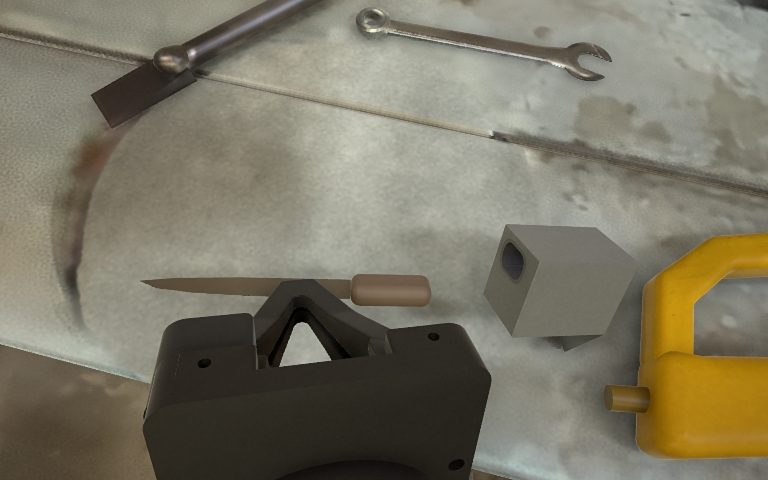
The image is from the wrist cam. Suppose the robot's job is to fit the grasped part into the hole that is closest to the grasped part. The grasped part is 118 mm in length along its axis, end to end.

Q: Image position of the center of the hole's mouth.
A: (512, 260)
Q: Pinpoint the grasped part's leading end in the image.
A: (430, 291)
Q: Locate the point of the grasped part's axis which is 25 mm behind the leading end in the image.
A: (370, 289)
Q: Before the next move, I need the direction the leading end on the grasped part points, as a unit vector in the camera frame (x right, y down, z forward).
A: [1.00, 0.03, 0.06]
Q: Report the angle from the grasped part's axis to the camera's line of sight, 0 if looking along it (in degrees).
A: 80.9
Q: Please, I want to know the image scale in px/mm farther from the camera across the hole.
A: 1.3
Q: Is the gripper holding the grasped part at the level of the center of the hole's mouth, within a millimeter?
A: No
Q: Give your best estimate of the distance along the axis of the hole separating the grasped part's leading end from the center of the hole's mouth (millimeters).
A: 29.1
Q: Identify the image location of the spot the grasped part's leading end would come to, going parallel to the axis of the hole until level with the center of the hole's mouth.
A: (493, 290)
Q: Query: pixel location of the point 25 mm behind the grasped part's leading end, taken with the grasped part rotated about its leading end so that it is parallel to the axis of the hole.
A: (372, 291)
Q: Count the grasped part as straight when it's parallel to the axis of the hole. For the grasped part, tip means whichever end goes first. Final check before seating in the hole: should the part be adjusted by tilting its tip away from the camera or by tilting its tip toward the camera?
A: It should be adjusted by tilting its tip 12.8° away from the camera.
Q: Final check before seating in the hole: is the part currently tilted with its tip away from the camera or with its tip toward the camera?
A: It is tilted with its tip 12.8° toward the camera.
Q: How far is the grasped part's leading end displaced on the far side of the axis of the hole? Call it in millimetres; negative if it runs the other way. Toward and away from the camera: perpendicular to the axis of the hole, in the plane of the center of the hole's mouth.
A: 15.7
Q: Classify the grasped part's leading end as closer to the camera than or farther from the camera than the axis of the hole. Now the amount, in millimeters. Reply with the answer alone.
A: 15.7 mm farther
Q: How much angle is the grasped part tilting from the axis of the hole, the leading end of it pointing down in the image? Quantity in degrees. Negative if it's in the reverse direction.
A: 1.1
